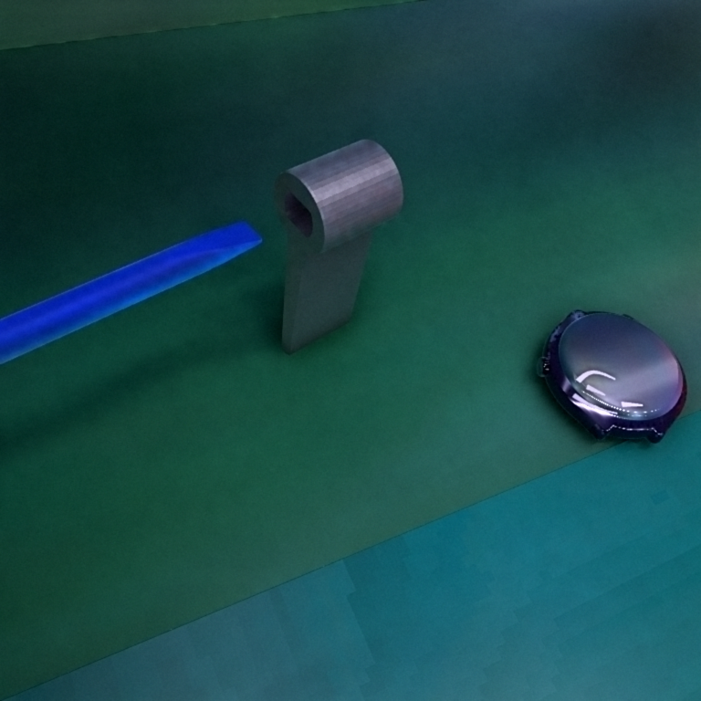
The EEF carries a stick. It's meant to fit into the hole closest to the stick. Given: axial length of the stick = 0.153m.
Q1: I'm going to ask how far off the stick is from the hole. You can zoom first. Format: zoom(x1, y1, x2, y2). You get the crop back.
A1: zoom(130, 130, 320, 320)
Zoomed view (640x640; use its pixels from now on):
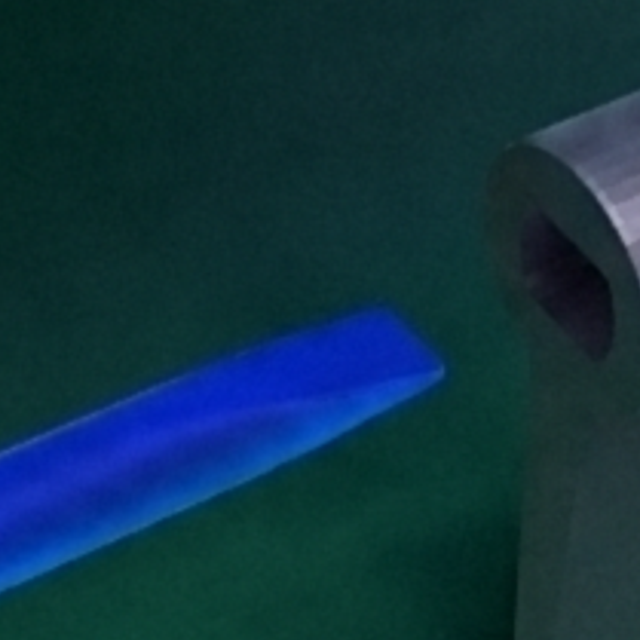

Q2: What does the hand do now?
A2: It's lined up and straight, so guide it straight in.

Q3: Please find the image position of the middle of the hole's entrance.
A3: (566, 285)

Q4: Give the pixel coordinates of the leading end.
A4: (416, 340)

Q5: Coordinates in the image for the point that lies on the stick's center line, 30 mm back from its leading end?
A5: (44, 503)

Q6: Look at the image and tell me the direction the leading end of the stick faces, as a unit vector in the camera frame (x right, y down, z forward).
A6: [0.78, -0.44, 0.45]

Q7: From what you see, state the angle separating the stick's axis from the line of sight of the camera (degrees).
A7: 66 degrees

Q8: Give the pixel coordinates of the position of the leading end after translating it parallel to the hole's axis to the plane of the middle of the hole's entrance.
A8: (561, 276)
